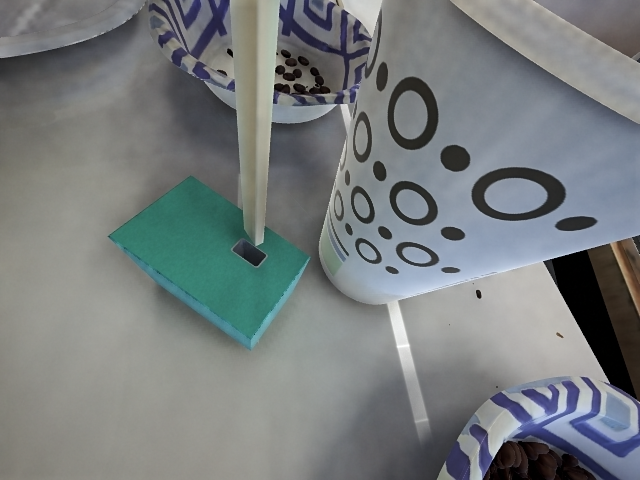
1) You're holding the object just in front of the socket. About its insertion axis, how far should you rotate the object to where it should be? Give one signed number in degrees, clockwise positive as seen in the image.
-22°

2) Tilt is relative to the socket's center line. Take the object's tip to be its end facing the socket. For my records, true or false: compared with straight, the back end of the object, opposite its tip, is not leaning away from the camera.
False

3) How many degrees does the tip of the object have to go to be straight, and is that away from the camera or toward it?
2°, away from the camera

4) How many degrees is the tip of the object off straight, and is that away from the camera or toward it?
2°, toward the camera

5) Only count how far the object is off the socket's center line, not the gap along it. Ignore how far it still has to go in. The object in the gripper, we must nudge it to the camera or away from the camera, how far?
To the camera, 2.8 mm.

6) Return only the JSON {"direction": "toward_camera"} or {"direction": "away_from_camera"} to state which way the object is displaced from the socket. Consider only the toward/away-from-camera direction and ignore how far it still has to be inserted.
{"direction": "away_from_camera"}

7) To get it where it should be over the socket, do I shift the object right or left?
left

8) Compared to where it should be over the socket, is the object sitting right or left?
right

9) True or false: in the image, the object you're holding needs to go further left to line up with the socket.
True
